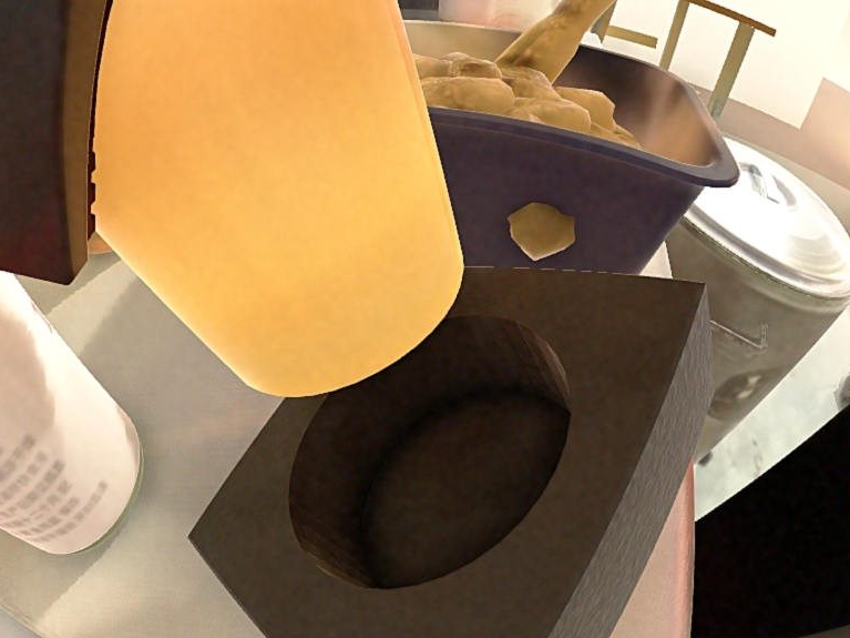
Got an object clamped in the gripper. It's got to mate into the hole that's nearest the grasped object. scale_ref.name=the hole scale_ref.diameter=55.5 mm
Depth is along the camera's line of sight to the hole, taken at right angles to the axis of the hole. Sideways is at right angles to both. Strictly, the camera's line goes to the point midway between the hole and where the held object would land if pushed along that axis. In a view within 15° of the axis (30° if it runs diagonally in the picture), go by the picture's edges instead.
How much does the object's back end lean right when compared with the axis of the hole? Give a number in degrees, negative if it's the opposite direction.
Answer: 8
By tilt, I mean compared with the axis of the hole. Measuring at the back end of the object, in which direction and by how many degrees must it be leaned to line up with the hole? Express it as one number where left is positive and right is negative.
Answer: +8°
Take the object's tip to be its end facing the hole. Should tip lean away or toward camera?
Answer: toward
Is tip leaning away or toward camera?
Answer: away
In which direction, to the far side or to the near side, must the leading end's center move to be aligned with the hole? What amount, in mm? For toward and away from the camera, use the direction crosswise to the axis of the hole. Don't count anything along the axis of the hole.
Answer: near side, 19.1 mm
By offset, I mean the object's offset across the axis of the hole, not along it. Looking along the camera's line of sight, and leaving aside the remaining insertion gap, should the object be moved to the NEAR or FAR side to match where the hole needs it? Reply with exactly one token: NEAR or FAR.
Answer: NEAR
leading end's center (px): (344, 303)
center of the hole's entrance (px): (411, 432)
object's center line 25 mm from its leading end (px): (279, 188)
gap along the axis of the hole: 17.4 mm
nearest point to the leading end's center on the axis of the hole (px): (353, 368)
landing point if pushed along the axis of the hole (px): (393, 363)
